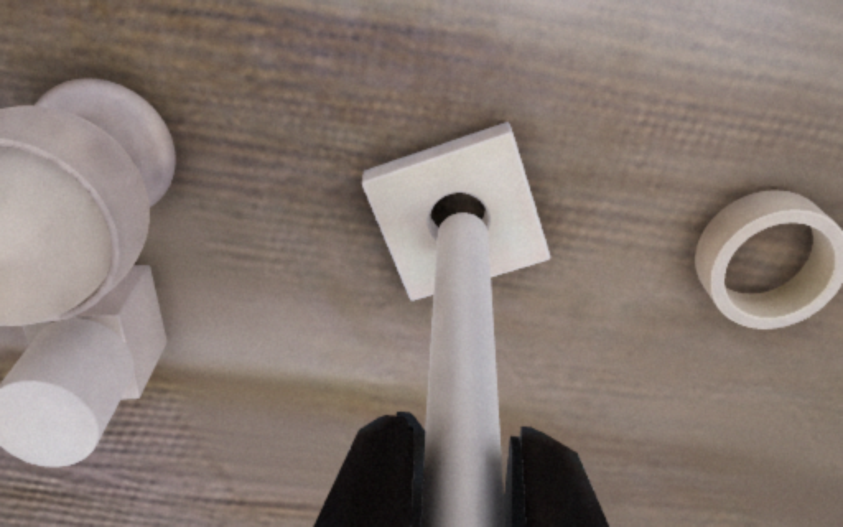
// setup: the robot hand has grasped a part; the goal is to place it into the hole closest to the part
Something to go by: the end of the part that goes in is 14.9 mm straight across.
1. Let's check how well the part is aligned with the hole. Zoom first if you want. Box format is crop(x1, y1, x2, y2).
crop(330, 150, 560, 380)
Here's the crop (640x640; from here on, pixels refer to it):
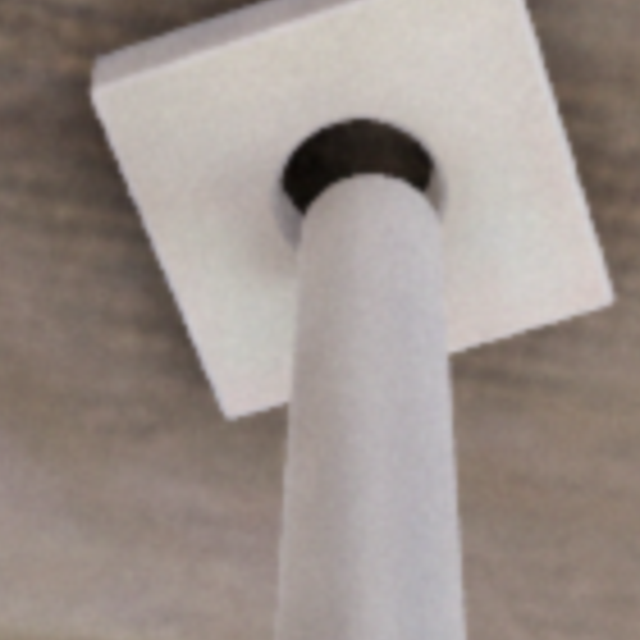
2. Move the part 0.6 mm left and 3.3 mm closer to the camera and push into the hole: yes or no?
No. Swing the part's back end 2° right, pivoting on its leading end. Then make that move, and guide it straight in.
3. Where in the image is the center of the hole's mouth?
(359, 196)
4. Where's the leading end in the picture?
(370, 237)
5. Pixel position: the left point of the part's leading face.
(300, 244)
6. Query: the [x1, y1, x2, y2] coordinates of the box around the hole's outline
[278, 121, 440, 267]
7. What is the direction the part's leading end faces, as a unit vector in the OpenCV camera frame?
[0.03, -0.49, 0.87]
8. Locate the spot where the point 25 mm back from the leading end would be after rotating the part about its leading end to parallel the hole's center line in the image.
(384, 354)
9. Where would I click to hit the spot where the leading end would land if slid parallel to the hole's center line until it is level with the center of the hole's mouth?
(368, 223)
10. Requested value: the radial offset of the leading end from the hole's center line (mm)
3.4
